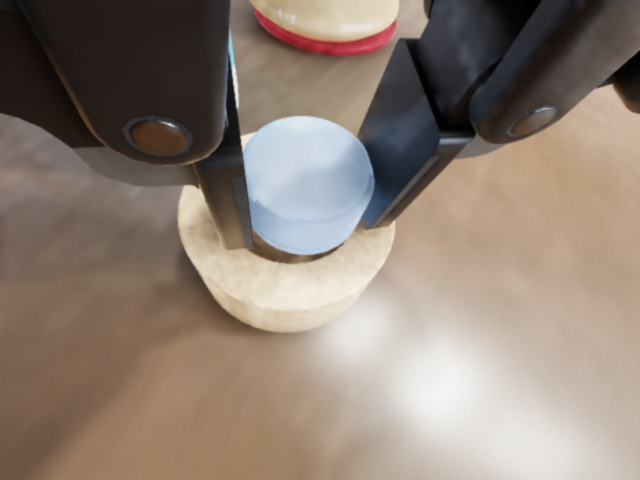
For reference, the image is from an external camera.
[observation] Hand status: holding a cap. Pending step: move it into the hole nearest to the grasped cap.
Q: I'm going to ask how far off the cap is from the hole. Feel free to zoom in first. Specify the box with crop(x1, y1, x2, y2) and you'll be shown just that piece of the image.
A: crop(140, 120, 420, 400)
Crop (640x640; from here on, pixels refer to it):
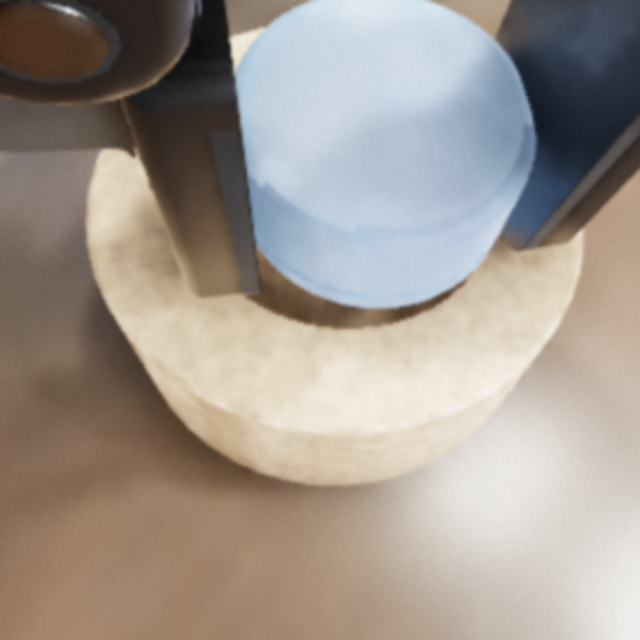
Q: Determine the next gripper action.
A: Swing the cap's tail end 5° to the far side, pivoting on its bottom. Move the cap 3.0 mm left. Then push it straight in.
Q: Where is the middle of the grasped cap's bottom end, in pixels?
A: (373, 186)
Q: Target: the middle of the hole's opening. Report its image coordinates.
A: (347, 189)
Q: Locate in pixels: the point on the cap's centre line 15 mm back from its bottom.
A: (387, 107)
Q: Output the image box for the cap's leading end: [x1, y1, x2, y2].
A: [237, 79, 500, 310]
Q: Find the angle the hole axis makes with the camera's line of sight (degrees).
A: 36°
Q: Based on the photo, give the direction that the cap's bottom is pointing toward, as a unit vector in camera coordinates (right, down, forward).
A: [-0.14, 0.39, 0.91]
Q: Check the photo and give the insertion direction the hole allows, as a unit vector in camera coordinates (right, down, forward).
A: [-0.12, 0.48, 0.87]
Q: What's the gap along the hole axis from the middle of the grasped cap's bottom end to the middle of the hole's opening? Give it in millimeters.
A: 2.2 mm
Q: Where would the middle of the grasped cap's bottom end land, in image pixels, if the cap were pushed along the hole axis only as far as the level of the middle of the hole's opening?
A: (372, 197)
